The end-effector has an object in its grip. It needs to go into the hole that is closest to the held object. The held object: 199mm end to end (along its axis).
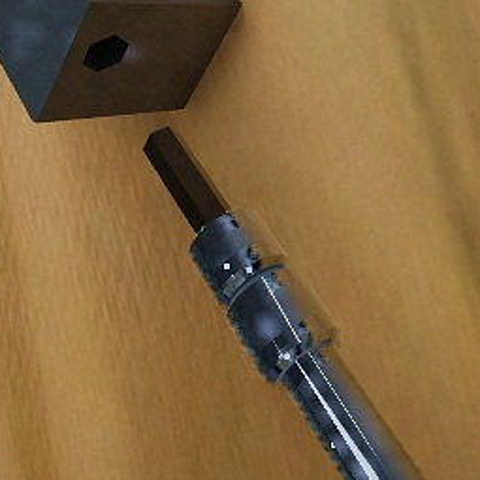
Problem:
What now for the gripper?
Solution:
Tilt the object's back end 4.4 deg away from the viewer, pivoting on its leading end. Shift the object 2.1 mm toward the viewer. Then slide it straight in.
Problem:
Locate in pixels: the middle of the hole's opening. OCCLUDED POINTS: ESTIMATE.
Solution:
(105, 53)
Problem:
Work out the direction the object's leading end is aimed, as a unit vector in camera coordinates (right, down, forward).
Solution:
[-0.54, -0.63, 0.56]
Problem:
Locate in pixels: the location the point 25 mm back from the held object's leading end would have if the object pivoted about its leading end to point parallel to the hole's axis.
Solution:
(232, 251)
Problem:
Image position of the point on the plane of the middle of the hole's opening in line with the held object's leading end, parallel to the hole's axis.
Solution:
(108, 60)
